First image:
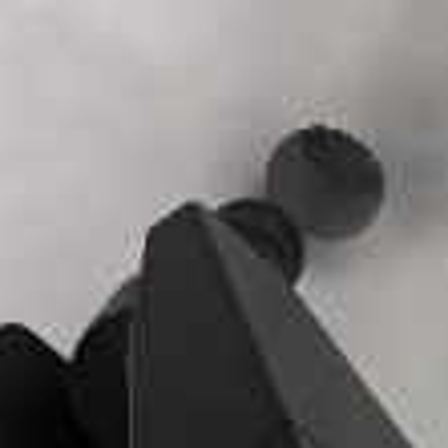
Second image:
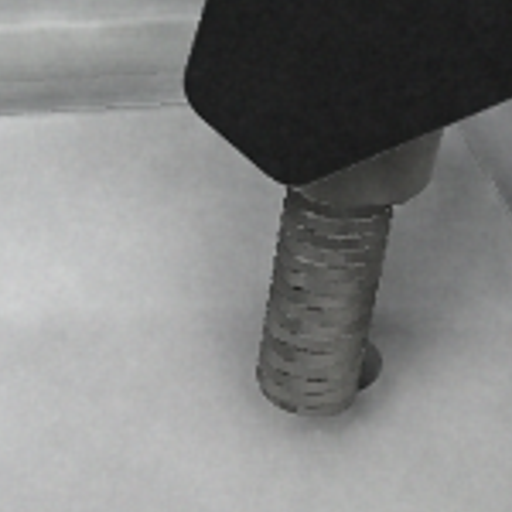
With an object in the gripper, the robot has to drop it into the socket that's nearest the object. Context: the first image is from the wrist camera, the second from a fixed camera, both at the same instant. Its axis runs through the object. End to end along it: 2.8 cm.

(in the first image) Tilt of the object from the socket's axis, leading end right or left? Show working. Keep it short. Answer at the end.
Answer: Leading end at x=253, y=247
10 mm back along its center line: x=223, y=295
If it were straight, that would be at x=213, y=304
The difference has a component of 9.7 px right
At about 13.56 px/mm, that's 9.7 / 13.56 = 0.7 mm
Its rear end leans asin(0.7 / 10) = 4° that way, so its leading end points left
=> Left
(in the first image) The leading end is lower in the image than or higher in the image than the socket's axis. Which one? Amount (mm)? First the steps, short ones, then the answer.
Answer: Leading end at x=253, y=247, socket at x=324, y=184
Gap along the axis ≈ 2.2 mm
Pushed straight in, it lands at x=261, y=236
Its miss has a component of 60.8 px down in the image
Scale that way ≈ 12.21 px/mm
Offset = 60.8 / 12.21 = 5.0 mm
=> Lower, 5.0 mm
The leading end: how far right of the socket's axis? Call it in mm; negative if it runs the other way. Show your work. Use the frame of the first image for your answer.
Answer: Leading end at x=253, y=247, socket at x=324, y=184
Gap along the axis ≈ 2.2 mm
Pushed straight in, it lands at x=261, y=236
Its miss has a component of 62.0 px left
Scale that way ≈ 13.04 px/mm
Offset = 62.0 / 13.04 = 4.8 mm
=> -4.8
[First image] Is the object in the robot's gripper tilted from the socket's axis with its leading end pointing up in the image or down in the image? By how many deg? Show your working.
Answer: Leading end at x=253, y=247
10 mm back along its center line: x=223, y=295
If it were straight, that would be at x=213, y=304
The difference has a component of 10.4 px up in the image
At about 12.62 px/mm, that's 10.4 / 12.62 = 0.8 mm
Its rear end leans asin(0.8 / 10) = 5° that way, so its leading end points down in the image
=> Down, 5°
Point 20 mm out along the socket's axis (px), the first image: x=246, y=297
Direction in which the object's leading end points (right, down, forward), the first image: [0.27, -0.26, 0.93]
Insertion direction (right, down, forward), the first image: [0.34, -0.33, 0.88]
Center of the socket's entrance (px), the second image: x=327, y=356
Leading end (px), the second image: x=305, y=386
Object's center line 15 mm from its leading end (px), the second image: x=334, y=226
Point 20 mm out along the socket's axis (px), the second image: x=360, y=158
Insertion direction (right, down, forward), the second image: [-0.04, 0.75, 0.66]
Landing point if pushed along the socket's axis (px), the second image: x=302, y=407
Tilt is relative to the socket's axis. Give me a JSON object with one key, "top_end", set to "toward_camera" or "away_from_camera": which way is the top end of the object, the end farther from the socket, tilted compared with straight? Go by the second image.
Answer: {"top_end": "away_from_camera"}
